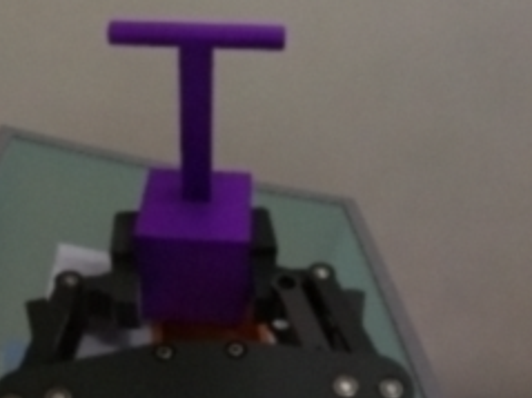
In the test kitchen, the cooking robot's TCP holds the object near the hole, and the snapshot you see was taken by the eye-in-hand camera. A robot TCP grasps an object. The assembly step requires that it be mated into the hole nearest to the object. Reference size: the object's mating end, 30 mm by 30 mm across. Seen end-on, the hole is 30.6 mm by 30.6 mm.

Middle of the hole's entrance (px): (210, 320)
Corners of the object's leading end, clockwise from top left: (155, 250), (246, 255), (244, 325), (140, 318)
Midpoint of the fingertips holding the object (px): (192, 238)
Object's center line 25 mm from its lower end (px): (196, 226)
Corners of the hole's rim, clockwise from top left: (161, 280), (252, 294), (265, 362), (162, 349)
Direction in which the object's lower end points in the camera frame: [0.00, 0.90, 0.43]
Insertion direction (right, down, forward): [-0.25, 0.91, 0.32]
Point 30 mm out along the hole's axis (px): (239, 246)
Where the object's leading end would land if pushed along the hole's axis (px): (191, 301)
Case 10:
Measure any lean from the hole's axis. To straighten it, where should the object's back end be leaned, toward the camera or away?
It should be leaned away from the camera.
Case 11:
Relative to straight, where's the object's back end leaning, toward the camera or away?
It's leaning toward the camera.
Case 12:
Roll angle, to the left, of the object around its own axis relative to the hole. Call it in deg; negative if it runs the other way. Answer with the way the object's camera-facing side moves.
7
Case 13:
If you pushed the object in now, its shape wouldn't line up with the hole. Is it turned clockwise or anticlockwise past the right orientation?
It's turned clockwise past it.
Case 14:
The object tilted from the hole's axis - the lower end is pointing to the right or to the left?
Right
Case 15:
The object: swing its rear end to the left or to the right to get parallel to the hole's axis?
Right
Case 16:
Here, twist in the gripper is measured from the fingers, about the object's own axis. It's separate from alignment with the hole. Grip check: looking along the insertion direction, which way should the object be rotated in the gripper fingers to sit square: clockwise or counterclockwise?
Counterclockwise
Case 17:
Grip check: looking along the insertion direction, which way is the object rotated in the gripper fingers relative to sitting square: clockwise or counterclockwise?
Clockwise
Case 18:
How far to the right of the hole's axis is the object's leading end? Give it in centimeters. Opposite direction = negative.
-0.77
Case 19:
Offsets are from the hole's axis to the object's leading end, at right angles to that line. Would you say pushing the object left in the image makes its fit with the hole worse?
Yes
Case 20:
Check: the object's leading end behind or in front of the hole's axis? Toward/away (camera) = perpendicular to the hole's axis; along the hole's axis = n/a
Behind
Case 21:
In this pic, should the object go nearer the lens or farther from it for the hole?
Nearer
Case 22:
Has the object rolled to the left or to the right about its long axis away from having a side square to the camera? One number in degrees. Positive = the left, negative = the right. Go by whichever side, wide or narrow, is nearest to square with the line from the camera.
5
